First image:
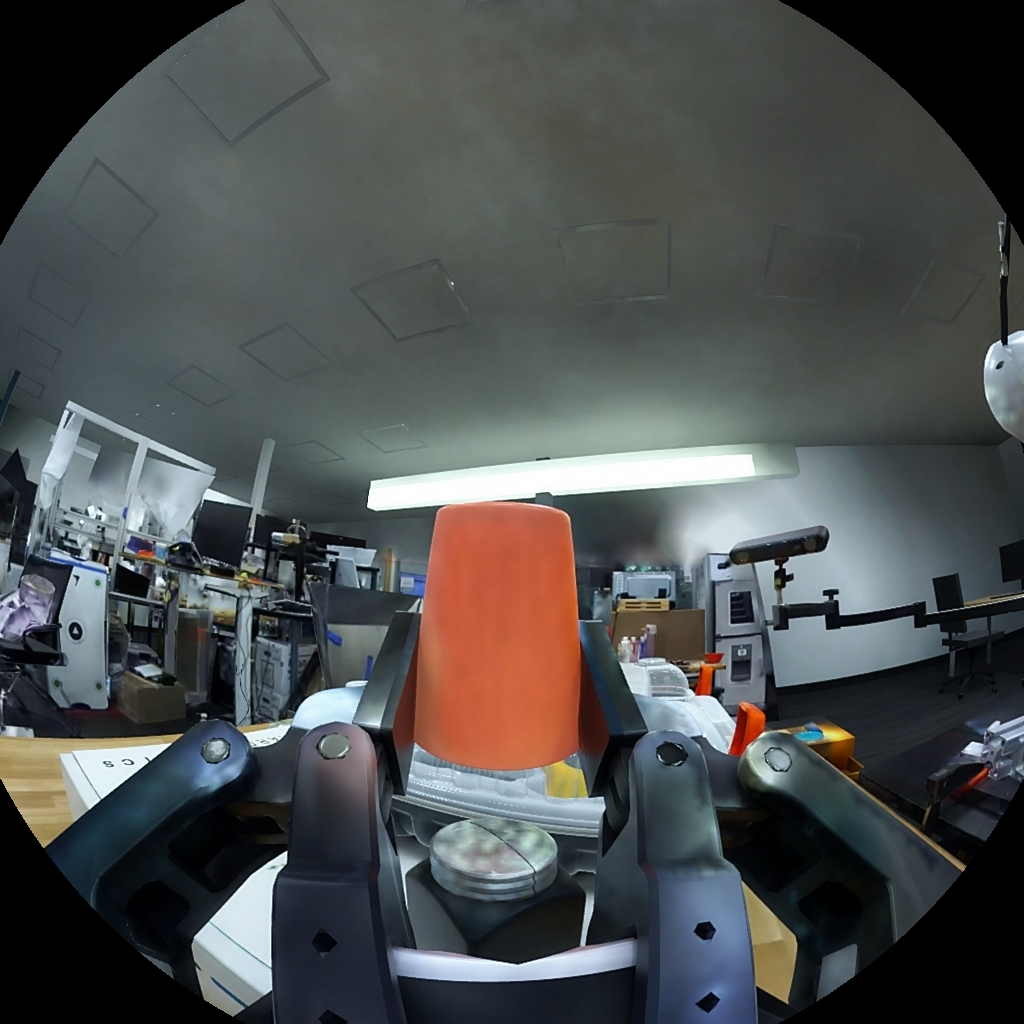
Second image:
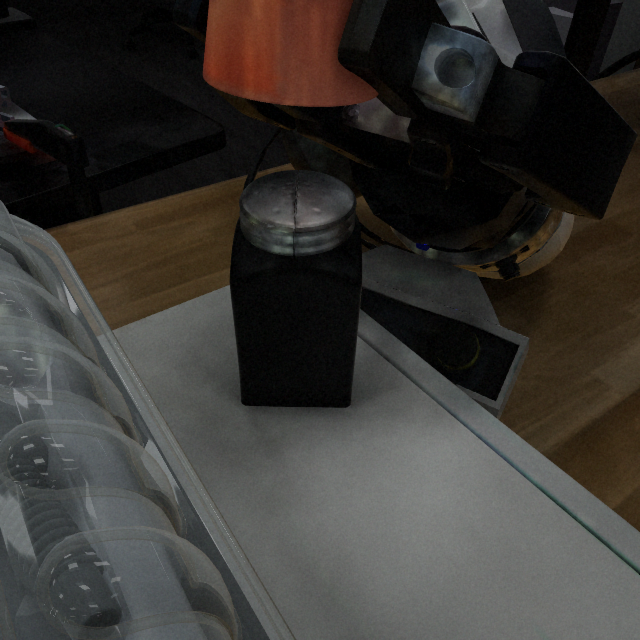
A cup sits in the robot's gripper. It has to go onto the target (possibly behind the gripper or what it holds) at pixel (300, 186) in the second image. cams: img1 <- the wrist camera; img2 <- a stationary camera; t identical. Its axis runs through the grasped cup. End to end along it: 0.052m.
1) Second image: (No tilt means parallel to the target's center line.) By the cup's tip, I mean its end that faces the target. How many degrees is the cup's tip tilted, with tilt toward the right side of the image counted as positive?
-4°

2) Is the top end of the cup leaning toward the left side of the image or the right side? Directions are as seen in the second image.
Right side

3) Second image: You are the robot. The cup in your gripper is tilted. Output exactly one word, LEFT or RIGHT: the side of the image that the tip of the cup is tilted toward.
LEFT

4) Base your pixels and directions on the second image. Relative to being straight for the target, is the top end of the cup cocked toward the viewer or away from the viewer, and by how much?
Away from the viewer, 6°

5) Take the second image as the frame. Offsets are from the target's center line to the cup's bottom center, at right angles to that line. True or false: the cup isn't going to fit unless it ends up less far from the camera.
False

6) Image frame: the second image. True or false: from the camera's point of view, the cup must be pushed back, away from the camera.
True

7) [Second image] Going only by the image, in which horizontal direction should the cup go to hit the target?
Rightward
